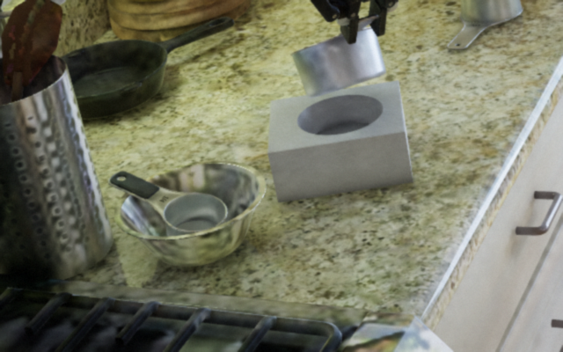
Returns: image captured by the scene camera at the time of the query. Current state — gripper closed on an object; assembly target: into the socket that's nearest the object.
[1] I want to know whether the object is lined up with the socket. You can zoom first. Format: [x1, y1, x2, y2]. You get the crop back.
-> [270, 0, 440, 170]
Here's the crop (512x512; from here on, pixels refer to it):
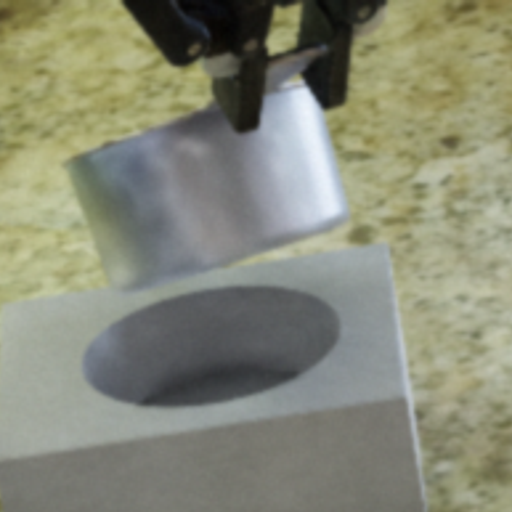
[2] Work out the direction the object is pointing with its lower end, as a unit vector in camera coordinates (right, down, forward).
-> [0.31, 0.95, 0.02]
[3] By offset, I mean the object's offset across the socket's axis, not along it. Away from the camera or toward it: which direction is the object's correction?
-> Toward the camera.
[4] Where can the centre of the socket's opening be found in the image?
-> [210, 345]
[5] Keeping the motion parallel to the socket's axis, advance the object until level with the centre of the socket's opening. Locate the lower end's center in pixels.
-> [244, 320]
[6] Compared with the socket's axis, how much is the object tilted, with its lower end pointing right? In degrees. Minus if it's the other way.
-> 7
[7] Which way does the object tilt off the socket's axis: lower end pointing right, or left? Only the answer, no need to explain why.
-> right
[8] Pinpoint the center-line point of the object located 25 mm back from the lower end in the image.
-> [209, 185]
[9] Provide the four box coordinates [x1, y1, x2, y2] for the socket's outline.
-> [81, 285, 340, 407]
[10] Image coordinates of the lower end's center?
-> [233, 260]
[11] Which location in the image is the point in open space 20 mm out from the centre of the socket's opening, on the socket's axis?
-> [200, 289]
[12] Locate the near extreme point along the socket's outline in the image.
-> [220, 402]
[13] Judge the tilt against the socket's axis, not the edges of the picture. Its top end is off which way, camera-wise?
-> Away from the camera.
